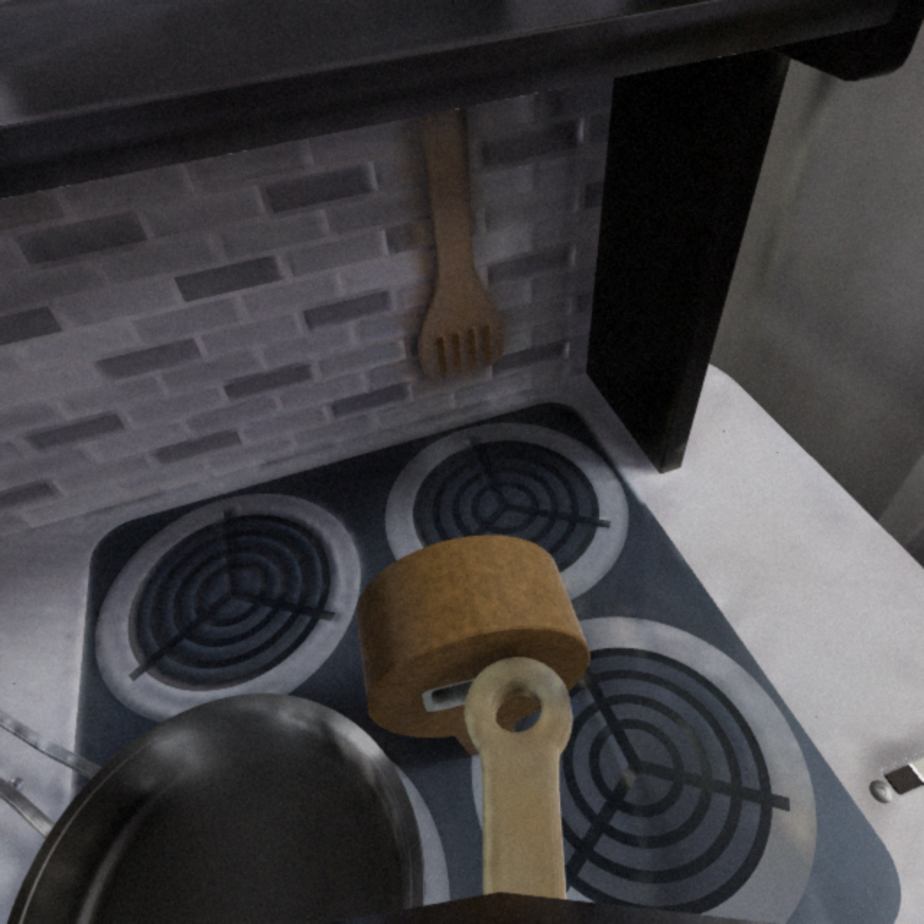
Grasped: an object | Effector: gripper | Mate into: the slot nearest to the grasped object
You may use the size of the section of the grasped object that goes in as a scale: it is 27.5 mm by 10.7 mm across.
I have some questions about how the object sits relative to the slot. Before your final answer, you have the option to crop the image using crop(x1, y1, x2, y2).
crop(280, 434, 770, 924)
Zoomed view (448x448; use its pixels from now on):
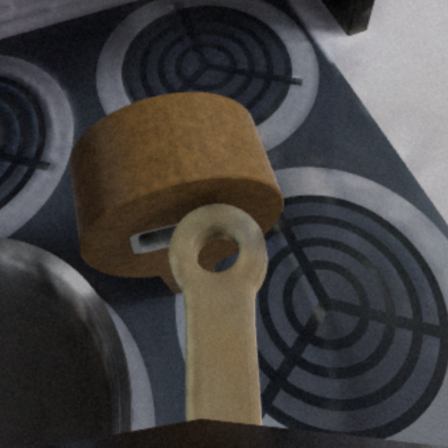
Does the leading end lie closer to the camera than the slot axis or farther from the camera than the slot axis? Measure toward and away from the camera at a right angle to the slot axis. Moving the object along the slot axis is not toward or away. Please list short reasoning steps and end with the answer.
Leading end at (217, 209), slot at (184, 232)
Gap along the axis ≈ 4.4 mm
Pushed straight in, it lands at (213, 196)
Its miss has a component of 27.4 px closer to the camera
Scale that way ≈ 1.36 px/mm
Offset = 27.4 / 1.36 = 20.1 mm
Final answer: Closer
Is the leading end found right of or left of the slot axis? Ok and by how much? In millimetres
Right, 11.7 mm
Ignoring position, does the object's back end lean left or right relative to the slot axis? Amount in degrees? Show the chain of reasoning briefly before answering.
Leading end at (217, 209)
50 mm back along its center line: (223, 404)
If it were straight, that would be at (273, 398)
The difference has a component of 50.5 px left
At about 4.14 px/mm, that's 50.5 / 4.14 = 12.2 mm
Its back end leans asin(12.2 / 50) = 14° that way, so its leading end points right
Final answer: Left, 14°
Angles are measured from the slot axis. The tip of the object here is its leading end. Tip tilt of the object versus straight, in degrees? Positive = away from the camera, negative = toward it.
+3°
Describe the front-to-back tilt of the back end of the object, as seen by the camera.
Leaning toward the camera
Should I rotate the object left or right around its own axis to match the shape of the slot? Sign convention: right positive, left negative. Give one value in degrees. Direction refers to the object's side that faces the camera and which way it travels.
+7
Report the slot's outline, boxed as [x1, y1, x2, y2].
[138, 214, 229, 250]
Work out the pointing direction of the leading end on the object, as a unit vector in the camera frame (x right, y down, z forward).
[0.03, -0.72, 0.69]
